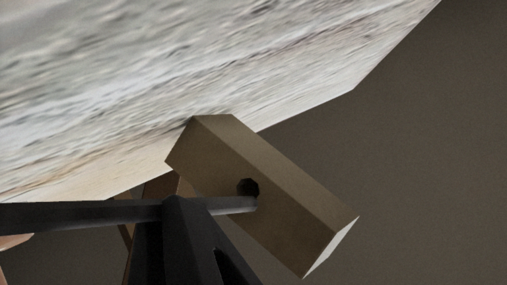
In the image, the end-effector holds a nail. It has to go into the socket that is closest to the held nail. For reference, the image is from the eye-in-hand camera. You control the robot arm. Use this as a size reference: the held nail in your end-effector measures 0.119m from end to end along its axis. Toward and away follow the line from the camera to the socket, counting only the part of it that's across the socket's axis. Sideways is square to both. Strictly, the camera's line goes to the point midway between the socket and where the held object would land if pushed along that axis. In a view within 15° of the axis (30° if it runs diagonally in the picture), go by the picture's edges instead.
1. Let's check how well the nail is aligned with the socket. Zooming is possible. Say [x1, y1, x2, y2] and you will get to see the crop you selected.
[160, 130, 310, 280]
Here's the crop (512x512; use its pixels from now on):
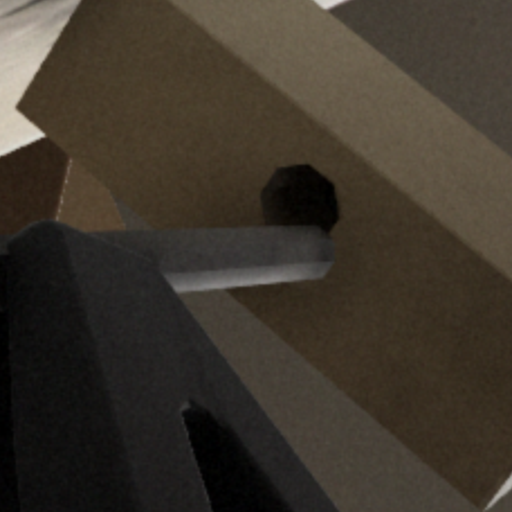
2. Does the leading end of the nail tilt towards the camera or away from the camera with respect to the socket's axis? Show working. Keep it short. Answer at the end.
Leading end at (311, 252)
30 mm back along its center line: (179, 260)
If it were straight, that would be at (164, 311)
The difference has a component of 29.3 px towards the camera
At about 10.79 px/mm, that's 29.3 / 10.79 = 2.7 mm
Its back end leans asin(2.7 / 30) = 5° that way, so its leading end points away from the camera
Answer: Away
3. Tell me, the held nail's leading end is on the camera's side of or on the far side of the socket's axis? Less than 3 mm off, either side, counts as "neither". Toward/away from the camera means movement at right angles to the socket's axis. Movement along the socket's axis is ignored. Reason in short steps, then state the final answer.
Leading end at (311, 252), socket at (299, 206)
Gap along the axis ≈ 11.6 mm
Pushed straight in, it lands at (358, 233)
Its miss has a component of 45.9 px towards the camera
Scale that way ≈ 9.02 px/mm
Offset = 45.9 / 9.02 = 5.1 mm
Answer: Camera's side
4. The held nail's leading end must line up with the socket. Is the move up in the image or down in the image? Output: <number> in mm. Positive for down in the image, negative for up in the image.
-4.7
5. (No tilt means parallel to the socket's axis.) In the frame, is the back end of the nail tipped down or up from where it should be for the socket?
up
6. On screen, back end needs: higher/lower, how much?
Lower, 6°
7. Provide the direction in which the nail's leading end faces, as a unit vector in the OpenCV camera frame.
[0.35, 0.07, 0.93]
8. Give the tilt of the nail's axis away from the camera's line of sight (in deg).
21 degrees
